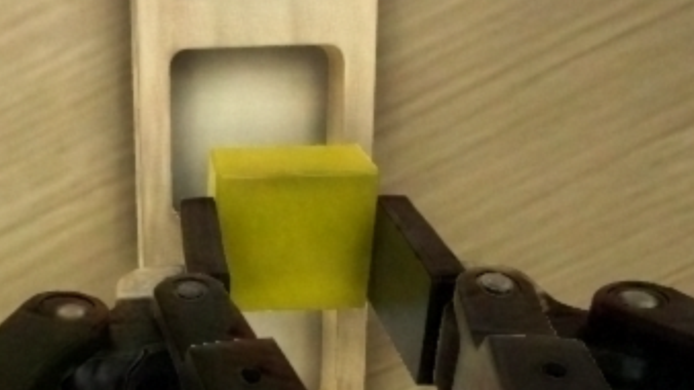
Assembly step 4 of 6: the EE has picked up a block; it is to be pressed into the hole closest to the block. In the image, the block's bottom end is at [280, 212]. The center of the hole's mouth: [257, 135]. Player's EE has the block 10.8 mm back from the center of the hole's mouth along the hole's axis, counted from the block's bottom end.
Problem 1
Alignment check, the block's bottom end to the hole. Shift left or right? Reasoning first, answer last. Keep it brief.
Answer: Leading end at [280, 212], hole at [257, 135]
Gap along the axis ≈ 10.8 mm
Pushed straight in, it lands at [268, 203]
Its miss has a component of 13.3 px right
Scale that way ≈ 4.31 px/mm
Offset = 13.3 / 4.31 = 3.1 mm
Answer: Left

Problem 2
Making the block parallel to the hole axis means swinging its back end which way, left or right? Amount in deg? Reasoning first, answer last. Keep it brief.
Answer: Leading end at [280, 212]
10 mm back along its center line: [288, 231]
If it were straight, that would be at [292, 222]
The difference has a component of 3.3 px left
At about 4.75 px/mm, that's 3.3 / 4.75 = 0.7 mm
Its back end leans asin(0.7 / 10) = 4° that way, so its leading end points right
Answer: 4° right

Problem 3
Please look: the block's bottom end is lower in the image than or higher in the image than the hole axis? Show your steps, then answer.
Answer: Leading end at [280, 212], hole at [257, 135]
Gap along the axis ≈ 10.8 mm
Pushed straight in, it lands at [268, 203]
Its miss has a component of 68.3 px down in the image
Scale that way ≈ 4.34 px/mm
Offset = 68.3 / 4.34 = 15.7 mm
Answer: Lower

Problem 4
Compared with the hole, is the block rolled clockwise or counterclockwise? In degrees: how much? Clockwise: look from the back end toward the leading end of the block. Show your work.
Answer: Across its leading end, its midline runs from [207, 214] to [353, 210]
Matched to the hole, that would run from [207, 214] to [353, 211]
So it's rolled about 0°
Answer: 0°

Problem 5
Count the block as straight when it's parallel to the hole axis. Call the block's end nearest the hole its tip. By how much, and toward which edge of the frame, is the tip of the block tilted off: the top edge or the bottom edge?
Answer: 11° toward the top edge

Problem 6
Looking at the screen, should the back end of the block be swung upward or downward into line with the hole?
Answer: upward

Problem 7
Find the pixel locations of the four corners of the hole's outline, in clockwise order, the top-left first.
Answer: [169, 49], [345, 43], [340, 216], [171, 223]

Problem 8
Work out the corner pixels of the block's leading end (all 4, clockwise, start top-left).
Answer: [208, 146], [359, 142], [347, 274], [206, 277]

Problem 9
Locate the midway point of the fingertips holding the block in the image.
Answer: [287, 239]

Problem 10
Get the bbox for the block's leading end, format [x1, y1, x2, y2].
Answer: [206, 142, 359, 277]
